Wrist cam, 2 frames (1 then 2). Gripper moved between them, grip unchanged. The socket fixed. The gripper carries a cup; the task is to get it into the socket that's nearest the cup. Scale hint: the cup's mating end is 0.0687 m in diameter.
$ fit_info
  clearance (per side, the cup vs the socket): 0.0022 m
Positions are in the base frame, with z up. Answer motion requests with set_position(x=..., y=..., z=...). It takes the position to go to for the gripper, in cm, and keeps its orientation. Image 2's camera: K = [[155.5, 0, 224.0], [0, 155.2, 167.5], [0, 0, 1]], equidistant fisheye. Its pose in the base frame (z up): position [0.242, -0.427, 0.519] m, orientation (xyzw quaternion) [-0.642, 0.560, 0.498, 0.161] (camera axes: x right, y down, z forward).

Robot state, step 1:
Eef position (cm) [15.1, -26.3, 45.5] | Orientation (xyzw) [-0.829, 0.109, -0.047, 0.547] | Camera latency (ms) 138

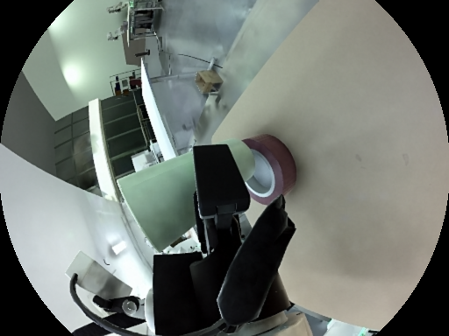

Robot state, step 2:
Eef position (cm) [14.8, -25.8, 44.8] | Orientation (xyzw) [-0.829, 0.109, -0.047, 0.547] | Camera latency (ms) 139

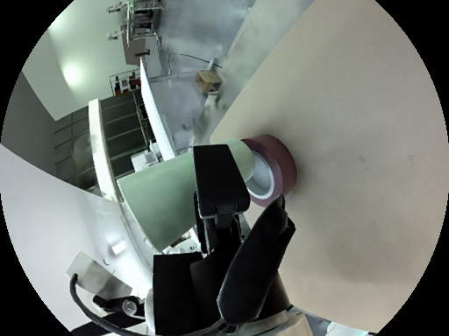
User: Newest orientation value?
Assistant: [-0.829, 0.109, -0.047, 0.547]

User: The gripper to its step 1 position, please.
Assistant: set_position(x=15.1, y=-26.3, z=45.5)

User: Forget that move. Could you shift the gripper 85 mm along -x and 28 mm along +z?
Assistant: set_position(x=6.3, y=-25.8, z=47.6)
